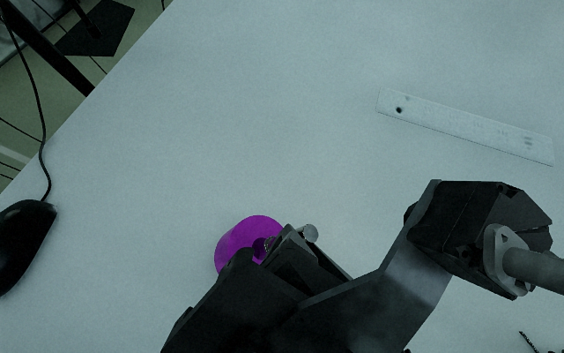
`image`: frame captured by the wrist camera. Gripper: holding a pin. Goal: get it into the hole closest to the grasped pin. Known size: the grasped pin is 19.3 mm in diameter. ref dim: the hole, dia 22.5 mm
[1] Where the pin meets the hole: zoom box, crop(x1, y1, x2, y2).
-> crop(230, 200, 330, 300)
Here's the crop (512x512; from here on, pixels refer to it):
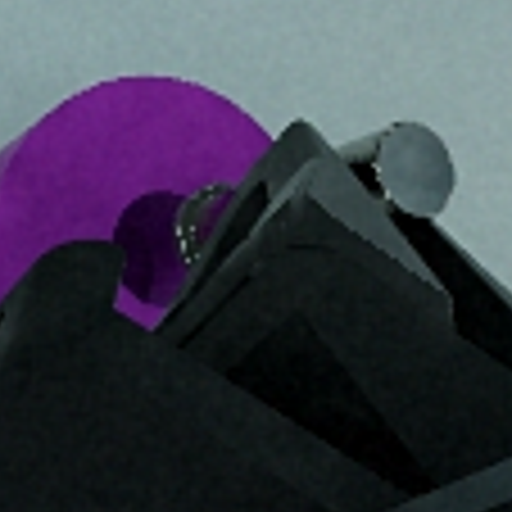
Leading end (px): (218, 237)
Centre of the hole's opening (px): (164, 248)
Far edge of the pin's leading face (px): (260, 221)
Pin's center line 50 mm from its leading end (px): (362, 187)
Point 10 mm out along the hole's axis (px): (185, 239)
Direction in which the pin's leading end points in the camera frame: [-0.47, 0.40, 0.79]
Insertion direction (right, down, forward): [-0.47, 0.41, 0.78]
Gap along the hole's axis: 20 mm
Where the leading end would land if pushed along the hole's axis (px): (174, 253)
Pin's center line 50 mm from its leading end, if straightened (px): (362, 183)

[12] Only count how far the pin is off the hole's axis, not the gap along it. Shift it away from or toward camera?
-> Toward

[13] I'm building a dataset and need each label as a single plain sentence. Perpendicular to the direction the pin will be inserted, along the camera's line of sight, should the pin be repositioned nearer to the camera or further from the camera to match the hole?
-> It should be repositioned nearer to the camera.
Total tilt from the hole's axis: 1°
